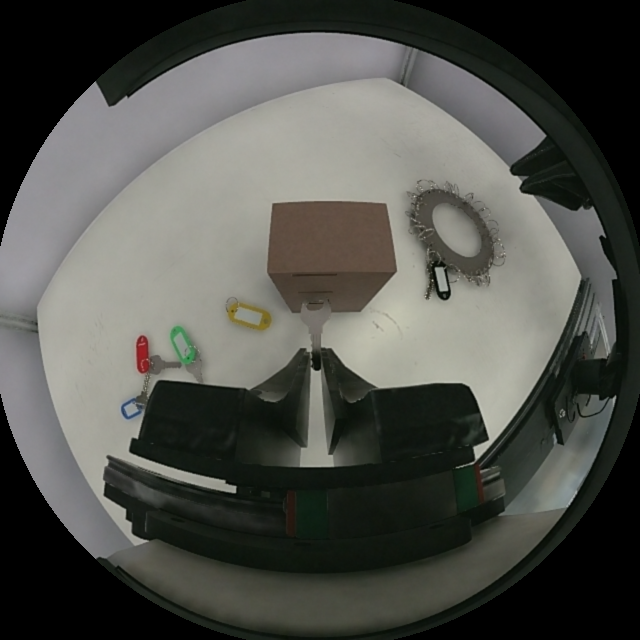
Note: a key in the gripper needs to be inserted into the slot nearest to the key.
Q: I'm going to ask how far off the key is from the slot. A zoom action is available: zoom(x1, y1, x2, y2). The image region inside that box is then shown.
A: zoom(250, 270, 380, 400)
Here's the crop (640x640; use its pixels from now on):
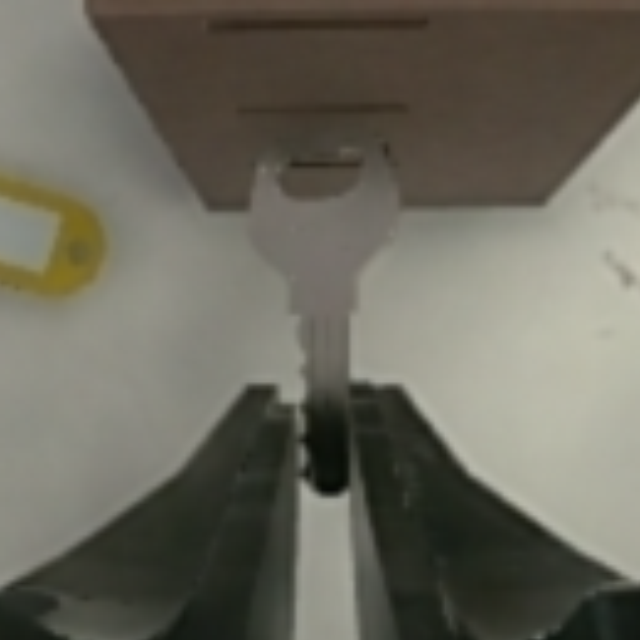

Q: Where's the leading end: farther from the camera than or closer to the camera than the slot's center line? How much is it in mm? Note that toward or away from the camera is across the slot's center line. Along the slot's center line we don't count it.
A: Can't tell exactly from this view: somewhere between 2.0 mm closer and 9.0 mm farther. A closer look or another angle would help.

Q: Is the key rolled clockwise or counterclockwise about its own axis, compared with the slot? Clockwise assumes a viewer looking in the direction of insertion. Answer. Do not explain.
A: Counterclockwise

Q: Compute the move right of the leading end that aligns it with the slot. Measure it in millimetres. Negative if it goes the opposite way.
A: 0.0

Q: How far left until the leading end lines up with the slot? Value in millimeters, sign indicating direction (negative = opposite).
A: 0.0

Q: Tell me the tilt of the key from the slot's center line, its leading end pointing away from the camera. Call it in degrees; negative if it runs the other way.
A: -0.7

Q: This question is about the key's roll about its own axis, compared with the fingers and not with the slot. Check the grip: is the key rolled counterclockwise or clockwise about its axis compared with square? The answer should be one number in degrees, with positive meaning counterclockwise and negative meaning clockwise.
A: 27.1

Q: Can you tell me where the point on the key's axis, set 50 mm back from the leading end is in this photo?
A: (325, 489)

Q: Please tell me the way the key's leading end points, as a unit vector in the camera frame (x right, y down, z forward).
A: [-0.01, -0.99, 0.15]

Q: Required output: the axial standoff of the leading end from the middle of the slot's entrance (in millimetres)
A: 3.9 mm

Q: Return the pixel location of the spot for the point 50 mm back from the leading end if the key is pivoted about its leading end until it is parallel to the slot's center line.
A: (326, 489)

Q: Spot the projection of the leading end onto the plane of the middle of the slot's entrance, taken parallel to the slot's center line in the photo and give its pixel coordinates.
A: (320, 108)

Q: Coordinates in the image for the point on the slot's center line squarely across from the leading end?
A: (320, 135)

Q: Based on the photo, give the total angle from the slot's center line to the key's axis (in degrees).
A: 0.7 degrees
